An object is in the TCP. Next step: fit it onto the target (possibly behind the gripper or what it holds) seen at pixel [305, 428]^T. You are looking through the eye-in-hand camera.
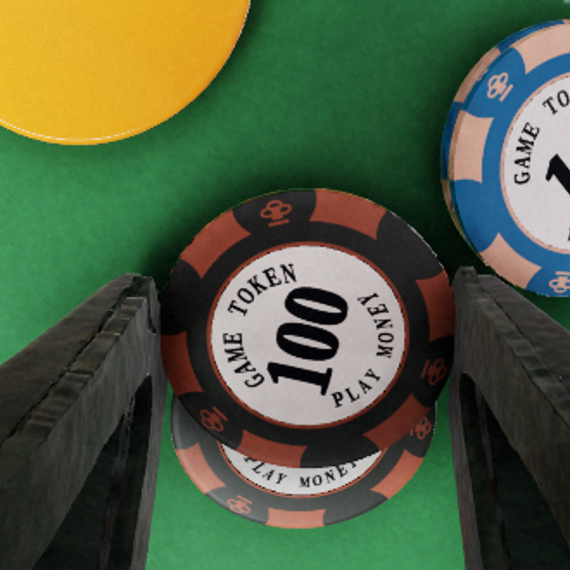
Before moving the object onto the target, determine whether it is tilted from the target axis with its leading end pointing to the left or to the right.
Right
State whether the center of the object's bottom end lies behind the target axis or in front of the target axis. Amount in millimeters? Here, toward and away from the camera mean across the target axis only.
In front, 17.3 mm
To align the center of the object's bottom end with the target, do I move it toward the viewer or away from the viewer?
Away
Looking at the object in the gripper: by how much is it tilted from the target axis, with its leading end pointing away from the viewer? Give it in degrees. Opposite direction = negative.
6
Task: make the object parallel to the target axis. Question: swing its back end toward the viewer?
No
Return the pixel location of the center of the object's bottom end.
[308, 332]
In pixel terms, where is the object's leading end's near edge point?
[284, 189]
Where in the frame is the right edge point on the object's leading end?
[453, 305]
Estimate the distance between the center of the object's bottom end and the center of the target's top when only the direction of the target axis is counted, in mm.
3.8 mm
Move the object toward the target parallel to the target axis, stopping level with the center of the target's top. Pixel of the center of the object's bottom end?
[305, 321]
